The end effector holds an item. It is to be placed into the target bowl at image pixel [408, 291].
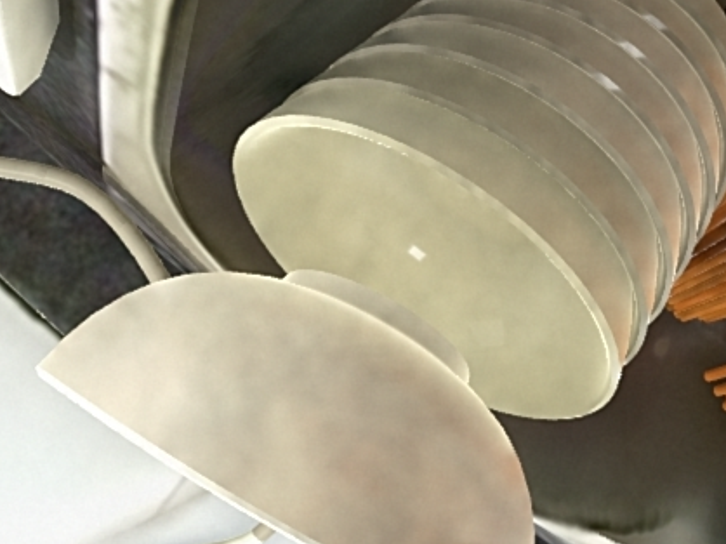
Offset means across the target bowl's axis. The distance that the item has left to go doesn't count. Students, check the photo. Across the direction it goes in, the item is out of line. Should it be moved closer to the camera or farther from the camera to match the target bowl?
Farther
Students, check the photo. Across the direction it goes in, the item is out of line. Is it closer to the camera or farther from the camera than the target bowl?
Closer
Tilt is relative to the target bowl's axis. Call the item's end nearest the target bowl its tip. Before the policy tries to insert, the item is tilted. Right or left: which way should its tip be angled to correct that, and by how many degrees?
Right, 5 degrees
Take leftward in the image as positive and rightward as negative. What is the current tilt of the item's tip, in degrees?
5°
